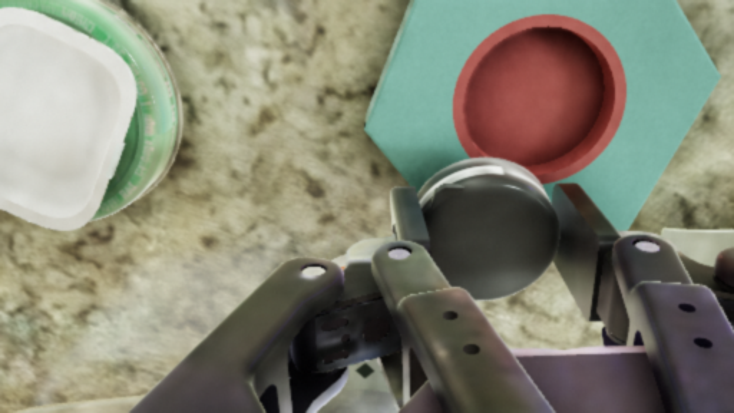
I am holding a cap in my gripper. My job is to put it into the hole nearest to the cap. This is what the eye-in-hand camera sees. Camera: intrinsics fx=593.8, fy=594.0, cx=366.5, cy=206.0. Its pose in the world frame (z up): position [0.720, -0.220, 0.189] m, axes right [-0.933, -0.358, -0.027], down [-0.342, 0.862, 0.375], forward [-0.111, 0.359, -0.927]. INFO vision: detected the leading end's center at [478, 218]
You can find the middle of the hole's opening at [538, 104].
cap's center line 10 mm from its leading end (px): [484, 237]
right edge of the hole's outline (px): [614, 104]
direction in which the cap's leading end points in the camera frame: [0.01, -0.51, 0.86]
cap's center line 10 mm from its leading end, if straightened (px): [484, 232]
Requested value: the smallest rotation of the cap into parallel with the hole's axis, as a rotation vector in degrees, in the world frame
[8, 4, 0]
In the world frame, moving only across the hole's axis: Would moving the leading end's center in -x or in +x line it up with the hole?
-x
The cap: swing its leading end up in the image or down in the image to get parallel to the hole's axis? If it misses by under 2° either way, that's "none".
down
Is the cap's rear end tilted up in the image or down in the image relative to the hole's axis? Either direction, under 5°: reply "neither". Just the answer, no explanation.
down
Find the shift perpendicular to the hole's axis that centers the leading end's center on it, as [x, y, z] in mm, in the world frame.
[-3.8, -35.2, 0.0]
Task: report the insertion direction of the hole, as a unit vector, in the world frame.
[0.00, 0.00, -1.00]
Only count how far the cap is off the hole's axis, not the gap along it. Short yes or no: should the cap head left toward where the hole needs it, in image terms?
No
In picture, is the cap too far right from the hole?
No
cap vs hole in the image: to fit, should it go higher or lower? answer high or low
high
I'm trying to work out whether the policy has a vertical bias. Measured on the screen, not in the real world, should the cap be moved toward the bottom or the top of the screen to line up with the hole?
Top
